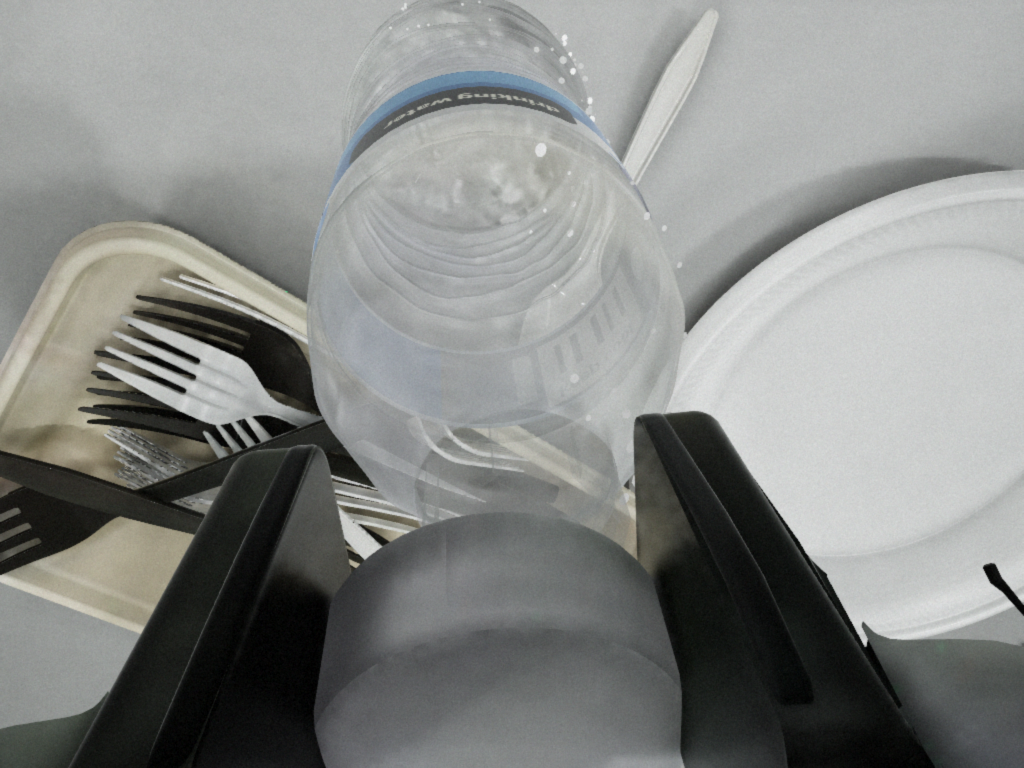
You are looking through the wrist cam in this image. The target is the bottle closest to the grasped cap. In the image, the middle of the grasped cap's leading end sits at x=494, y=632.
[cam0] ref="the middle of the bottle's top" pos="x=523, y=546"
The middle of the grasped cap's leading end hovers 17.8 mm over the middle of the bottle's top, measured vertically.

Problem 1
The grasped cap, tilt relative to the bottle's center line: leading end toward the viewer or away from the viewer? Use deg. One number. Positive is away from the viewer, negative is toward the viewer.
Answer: 0
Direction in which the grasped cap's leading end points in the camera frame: [-0.08, -0.55, 0.83]
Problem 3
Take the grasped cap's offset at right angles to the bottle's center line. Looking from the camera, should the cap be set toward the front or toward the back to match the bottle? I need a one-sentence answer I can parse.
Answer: It should be set toward the back.
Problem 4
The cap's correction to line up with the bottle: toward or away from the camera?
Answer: Away
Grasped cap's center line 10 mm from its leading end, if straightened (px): x=503, y=735
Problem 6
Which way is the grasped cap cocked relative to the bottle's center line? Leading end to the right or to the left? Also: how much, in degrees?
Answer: 0 deg
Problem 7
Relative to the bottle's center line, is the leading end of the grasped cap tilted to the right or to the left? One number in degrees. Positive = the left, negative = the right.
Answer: 0
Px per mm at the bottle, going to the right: 8.9
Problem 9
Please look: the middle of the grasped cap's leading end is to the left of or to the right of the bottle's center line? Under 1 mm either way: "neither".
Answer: Left
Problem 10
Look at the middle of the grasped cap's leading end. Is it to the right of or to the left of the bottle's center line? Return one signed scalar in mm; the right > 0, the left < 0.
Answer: -3.7
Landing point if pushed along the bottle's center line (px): x=483, y=499
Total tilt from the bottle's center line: 1 deg
